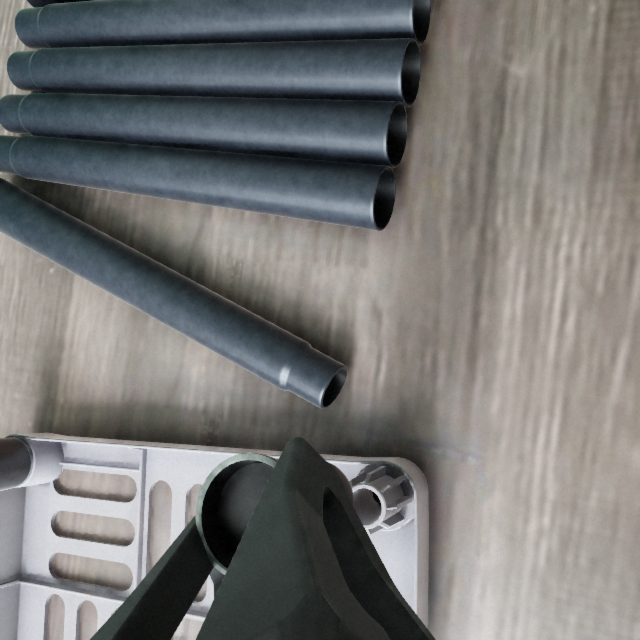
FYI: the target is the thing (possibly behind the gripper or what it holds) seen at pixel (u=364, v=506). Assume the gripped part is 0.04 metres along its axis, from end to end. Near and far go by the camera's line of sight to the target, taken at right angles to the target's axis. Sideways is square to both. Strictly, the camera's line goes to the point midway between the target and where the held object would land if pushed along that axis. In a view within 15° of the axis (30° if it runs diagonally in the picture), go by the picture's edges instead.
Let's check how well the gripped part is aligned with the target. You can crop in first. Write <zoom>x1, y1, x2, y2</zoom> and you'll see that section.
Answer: <zoom>240, 360, 450, 570</zoom>
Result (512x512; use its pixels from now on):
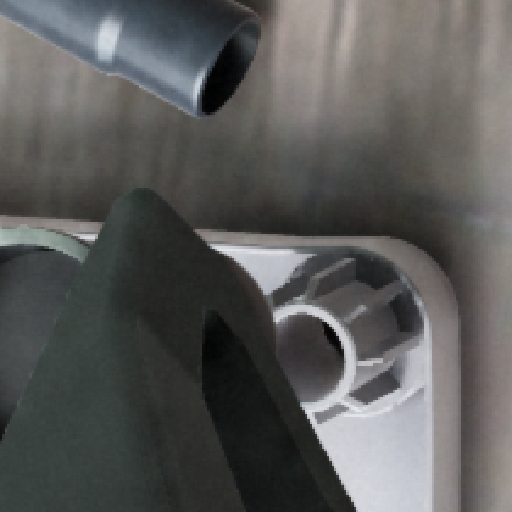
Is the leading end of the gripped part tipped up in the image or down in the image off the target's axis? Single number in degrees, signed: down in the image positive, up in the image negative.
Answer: 5
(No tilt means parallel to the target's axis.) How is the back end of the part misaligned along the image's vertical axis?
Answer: Tilted up
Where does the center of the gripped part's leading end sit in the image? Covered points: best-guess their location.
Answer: (189, 343)
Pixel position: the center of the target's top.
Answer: (302, 357)
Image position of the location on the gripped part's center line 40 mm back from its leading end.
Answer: (19, 382)
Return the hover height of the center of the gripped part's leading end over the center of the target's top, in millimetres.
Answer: 30 mm
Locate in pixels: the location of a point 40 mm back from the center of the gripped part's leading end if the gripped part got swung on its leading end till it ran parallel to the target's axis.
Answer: (20, 423)
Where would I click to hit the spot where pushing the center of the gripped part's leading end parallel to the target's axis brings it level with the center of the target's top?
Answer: (274, 302)
